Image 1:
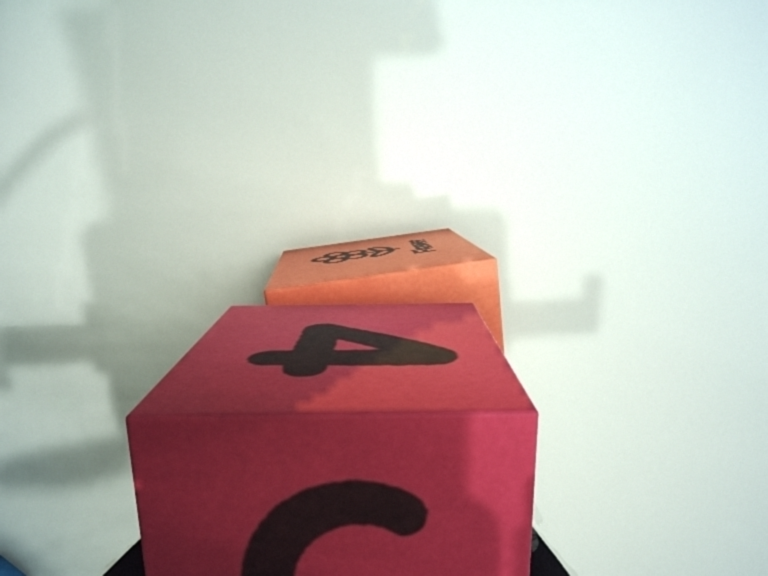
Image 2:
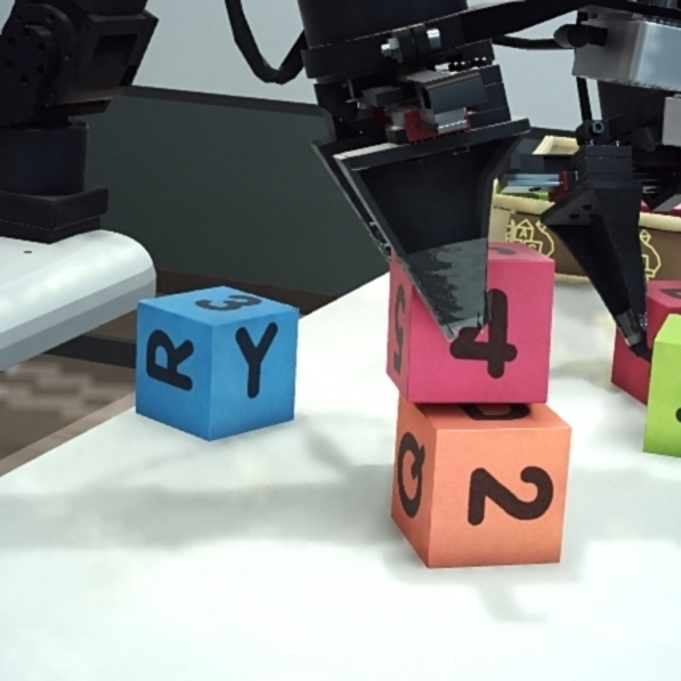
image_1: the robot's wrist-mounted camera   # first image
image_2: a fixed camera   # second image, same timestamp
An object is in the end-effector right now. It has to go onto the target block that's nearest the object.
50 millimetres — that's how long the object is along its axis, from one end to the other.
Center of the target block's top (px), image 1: (395, 381)
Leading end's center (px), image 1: (354, 414)
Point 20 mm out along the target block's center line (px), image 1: (407, 422)
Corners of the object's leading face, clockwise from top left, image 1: (230, 304), (474, 302), (468, 514), (246, 517)
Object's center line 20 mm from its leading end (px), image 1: (350, 464)
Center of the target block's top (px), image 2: (483, 406)
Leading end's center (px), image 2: (463, 388)
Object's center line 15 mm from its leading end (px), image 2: (465, 347)
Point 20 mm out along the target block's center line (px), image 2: (487, 352)
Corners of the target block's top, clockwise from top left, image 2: (397, 387), (525, 384), (573, 427), (436, 430)
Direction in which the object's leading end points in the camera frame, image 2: [-0.03, 0.98, 0.18]
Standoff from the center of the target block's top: 3.9 mm
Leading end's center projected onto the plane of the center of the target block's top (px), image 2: (463, 398)
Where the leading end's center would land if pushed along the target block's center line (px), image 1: (354, 407)
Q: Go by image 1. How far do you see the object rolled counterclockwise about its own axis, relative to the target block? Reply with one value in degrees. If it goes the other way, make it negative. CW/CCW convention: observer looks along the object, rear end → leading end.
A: -6.5
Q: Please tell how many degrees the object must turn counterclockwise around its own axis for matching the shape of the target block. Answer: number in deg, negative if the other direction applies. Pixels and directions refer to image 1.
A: +6.5
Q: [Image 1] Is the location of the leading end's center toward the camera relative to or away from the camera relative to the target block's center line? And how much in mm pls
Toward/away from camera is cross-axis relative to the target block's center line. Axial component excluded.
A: 4.0 mm away
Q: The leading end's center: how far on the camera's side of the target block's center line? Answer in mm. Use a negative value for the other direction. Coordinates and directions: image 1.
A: -4.0
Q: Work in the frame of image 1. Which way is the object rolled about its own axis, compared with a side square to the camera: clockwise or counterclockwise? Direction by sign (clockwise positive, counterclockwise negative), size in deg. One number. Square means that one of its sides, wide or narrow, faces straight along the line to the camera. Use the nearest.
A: -6.4
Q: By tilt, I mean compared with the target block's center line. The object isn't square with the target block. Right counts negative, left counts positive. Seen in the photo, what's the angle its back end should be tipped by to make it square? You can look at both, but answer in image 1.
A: -5.0°
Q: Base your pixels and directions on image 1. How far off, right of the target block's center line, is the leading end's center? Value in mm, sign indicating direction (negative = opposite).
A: -10.1
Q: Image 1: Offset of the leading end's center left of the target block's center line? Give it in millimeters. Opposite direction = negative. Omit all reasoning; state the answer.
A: +10.1
